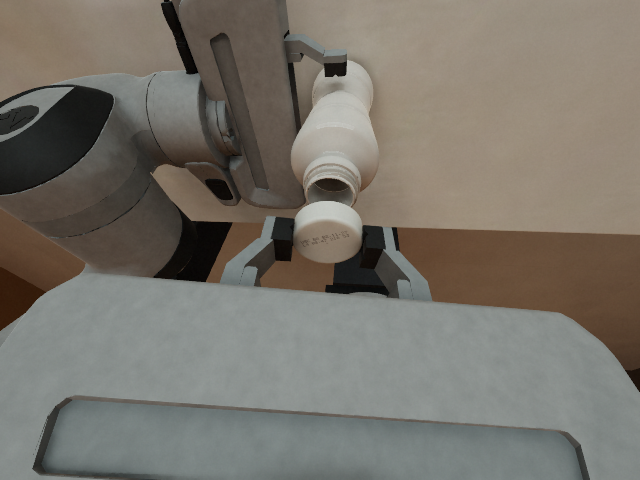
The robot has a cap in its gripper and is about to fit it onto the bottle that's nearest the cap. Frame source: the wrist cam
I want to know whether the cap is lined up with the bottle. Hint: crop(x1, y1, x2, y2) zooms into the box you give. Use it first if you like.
crop(240, 130, 380, 270)
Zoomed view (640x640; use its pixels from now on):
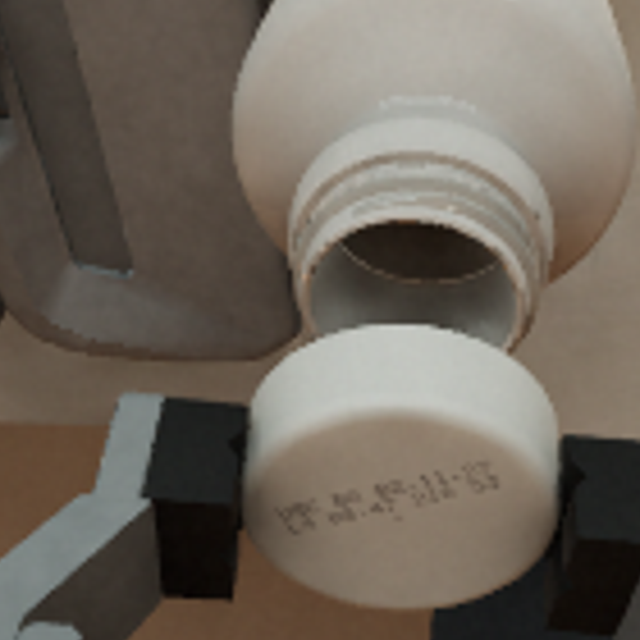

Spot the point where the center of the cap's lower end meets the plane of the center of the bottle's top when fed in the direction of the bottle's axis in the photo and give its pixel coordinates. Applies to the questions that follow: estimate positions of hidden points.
x=419, y=289

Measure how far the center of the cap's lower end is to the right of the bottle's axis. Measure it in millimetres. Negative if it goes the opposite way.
0.7

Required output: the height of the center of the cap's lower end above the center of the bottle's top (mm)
29.8

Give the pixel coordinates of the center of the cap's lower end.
x=401, y=442

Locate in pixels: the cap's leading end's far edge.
x=389, y=540

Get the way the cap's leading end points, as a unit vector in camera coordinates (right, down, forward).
[0.05, -0.75, 0.66]

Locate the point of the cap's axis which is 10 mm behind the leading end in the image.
x=398, y=502

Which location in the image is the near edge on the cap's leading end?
x=415, y=322

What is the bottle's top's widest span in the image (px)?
232

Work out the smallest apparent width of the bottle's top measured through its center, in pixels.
179

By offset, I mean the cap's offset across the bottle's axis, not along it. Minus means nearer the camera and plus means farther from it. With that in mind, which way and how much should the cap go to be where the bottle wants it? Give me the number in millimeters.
+3.8 mm

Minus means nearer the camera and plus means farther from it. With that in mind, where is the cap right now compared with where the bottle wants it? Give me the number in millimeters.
-3.8 mm
